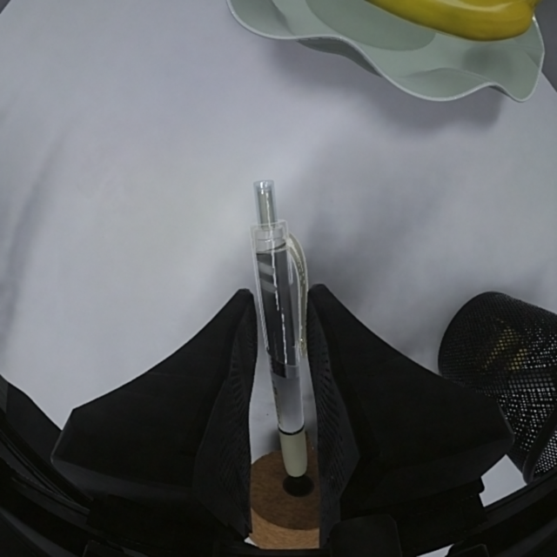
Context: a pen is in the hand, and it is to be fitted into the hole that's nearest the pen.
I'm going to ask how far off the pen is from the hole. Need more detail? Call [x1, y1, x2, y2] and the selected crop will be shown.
[260, 420, 370, 530]
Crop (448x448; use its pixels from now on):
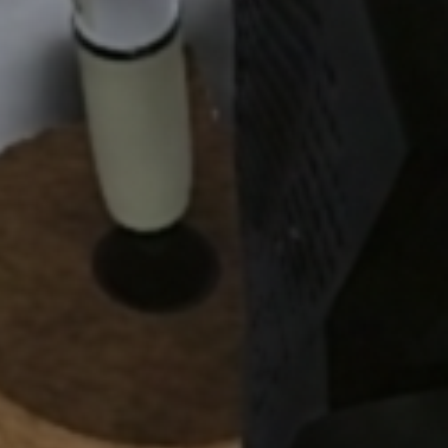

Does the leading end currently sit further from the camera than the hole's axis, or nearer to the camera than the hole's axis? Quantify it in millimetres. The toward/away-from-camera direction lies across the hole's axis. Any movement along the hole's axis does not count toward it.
further, 2.6 mm

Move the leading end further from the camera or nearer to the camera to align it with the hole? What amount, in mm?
nearer, 2.6 mm

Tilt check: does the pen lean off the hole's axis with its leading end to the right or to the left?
right

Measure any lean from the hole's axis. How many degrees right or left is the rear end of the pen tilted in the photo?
8° left.

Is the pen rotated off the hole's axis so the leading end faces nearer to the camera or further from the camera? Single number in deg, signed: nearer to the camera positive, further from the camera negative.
-11

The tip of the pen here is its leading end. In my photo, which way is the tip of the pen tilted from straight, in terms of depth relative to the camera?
Away from the camera
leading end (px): [153, 245]
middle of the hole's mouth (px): [156, 264]
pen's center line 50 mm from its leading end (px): [129, 41]
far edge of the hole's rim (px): [165, 225]
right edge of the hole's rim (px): [212, 273]
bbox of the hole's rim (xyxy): [100, 224, 212, 307]
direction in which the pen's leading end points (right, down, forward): [0.10, 0.94, 0.34]
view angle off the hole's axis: 37°
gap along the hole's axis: 1.1 mm
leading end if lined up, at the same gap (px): [157, 260]
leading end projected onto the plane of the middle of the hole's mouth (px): [152, 250]
